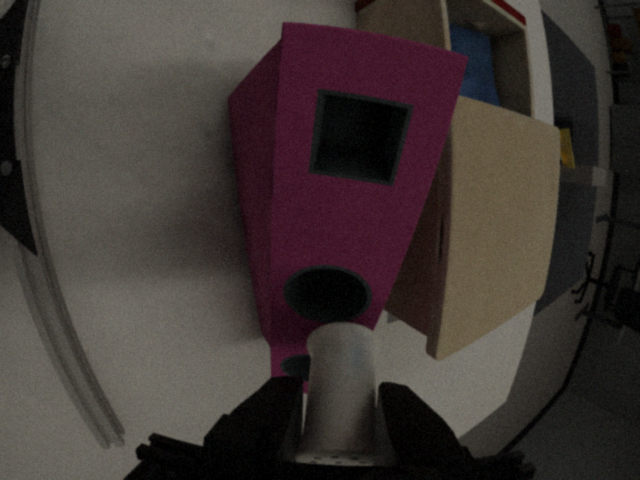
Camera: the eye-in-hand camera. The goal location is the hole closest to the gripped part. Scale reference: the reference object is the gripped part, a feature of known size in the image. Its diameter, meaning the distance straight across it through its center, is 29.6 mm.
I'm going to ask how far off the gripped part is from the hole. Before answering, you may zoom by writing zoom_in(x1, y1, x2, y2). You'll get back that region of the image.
zoom_in(240, 190, 530, 480)
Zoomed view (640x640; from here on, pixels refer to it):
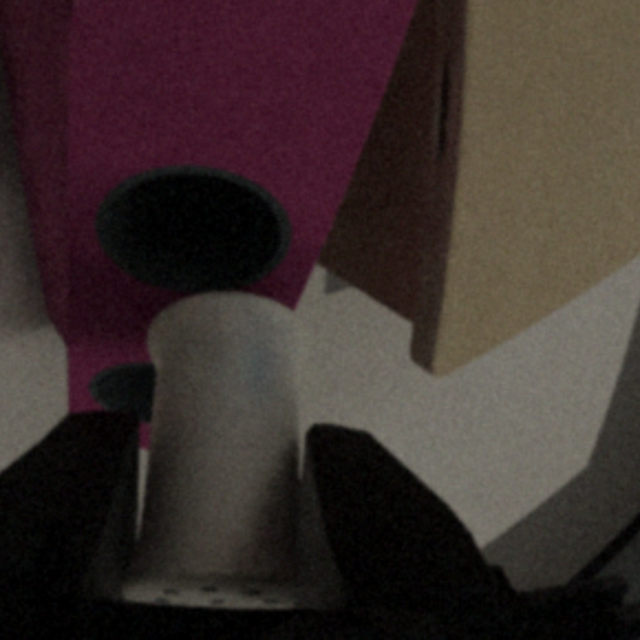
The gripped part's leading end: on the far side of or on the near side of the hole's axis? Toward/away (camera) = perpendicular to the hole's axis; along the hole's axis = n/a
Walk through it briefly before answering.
Leading end at [228, 339], hole at [192, 236]
Gap along the axis ≈ 9.3 mm
Pushed straight in, it lands at [230, 299]
Its miss has a component of 60.4 px to the far side
Scale that way ≈ 3.32 px/mm
Offset = 60.4 / 3.32 = 18.2 mm
Final answer: far side
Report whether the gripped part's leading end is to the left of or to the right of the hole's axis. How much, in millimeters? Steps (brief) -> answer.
Leading end at [228, 339], hole at [192, 236]
Gap along the axis ≈ 9.3 mm
Pushed straight in, it lands at [230, 299]
Its miss has a component of 41.2 px right
Scale that way ≈ 5.49 px/mm
Offset = 41.2 / 5.49 = 7.5 mm
Final answer: right, 7.5 mm
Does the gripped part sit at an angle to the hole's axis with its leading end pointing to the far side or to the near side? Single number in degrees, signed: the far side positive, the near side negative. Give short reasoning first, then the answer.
Leading end at [228, 339]
30 mm back along its center line: [222, 488]
If it were straight, that would be at [220, 492]
The difference has a component of 3.6 px to the near side
At about 2.0 px/mm, that's 3.6 / 2.0 = 1.8 mm
Its back end leans asin(1.8 / 30) = 3° that way, so its leading end points to the far side
Final answer: 3
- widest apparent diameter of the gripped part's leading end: 161 px
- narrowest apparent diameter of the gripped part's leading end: 92 px
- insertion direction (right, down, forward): [0.08, -0.63, 0.77]
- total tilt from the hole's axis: 4°
